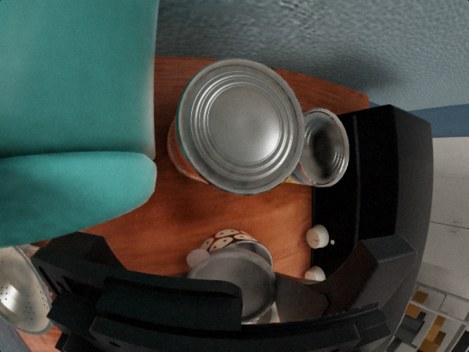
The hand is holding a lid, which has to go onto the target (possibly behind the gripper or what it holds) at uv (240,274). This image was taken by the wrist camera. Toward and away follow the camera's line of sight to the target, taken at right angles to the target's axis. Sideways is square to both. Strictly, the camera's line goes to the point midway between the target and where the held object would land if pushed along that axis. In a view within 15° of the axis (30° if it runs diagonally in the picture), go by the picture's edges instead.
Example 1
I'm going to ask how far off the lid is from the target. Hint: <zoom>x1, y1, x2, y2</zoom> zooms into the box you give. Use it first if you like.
<zoom>150, 142, 360, 352</zoom>
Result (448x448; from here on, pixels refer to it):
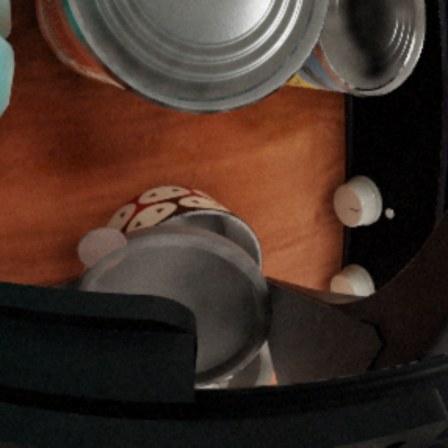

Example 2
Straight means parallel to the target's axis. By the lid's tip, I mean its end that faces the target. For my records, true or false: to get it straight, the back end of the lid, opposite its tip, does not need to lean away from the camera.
False

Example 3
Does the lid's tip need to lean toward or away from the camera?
It needs to lean toward the camera.

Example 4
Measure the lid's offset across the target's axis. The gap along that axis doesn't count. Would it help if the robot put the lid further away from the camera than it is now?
Yes

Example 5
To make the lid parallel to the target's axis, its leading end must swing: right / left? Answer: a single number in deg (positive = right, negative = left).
-18.8

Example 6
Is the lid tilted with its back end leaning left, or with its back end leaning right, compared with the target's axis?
left
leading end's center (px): [172, 308]
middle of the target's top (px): [193, 282]
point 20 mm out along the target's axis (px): [216, 308]
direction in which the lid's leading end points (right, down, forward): [0.01, -0.05, 1.00]
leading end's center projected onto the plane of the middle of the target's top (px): [157, 287]
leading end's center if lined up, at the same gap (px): [210, 302]
